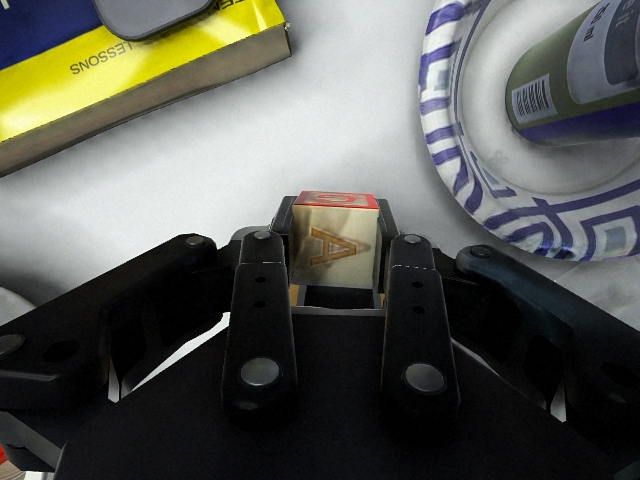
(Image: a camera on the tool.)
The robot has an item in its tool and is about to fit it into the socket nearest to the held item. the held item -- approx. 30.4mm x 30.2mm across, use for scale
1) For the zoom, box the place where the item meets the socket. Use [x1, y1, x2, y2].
[210, 120, 450, 360]
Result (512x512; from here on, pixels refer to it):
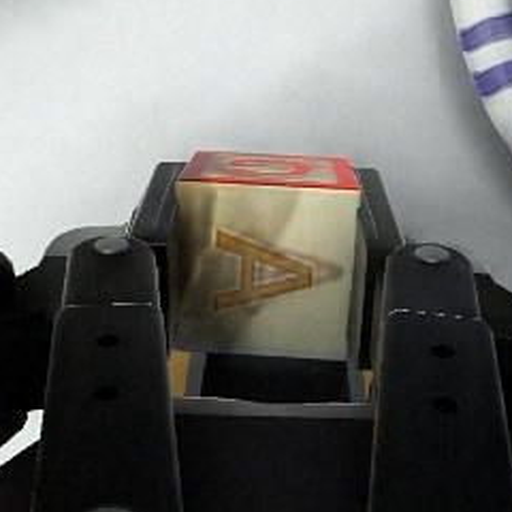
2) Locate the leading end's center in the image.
[261, 325]
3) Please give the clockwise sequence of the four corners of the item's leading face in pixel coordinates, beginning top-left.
[190, 294], [336, 303], [347, 363], [170, 351]
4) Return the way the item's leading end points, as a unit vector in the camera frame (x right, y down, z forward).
[-0.04, 0.96, 0.29]
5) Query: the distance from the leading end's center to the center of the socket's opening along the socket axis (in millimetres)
21 mm
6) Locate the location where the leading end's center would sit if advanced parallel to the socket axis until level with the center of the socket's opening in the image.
[255, 406]
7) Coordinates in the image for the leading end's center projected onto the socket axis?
[282, 320]
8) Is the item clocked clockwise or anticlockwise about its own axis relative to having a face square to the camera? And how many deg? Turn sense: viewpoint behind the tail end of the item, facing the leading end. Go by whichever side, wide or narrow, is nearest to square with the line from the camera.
clockwise, 0.7°
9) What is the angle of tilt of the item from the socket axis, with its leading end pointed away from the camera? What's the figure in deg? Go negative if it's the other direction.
-15.3
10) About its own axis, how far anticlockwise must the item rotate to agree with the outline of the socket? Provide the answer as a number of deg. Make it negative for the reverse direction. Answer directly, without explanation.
1.4
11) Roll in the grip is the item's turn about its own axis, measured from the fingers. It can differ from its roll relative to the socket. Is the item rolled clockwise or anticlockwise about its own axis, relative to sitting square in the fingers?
clockwise
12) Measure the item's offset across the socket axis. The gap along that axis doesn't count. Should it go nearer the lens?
No
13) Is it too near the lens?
Yes
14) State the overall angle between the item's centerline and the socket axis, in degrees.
15.4°
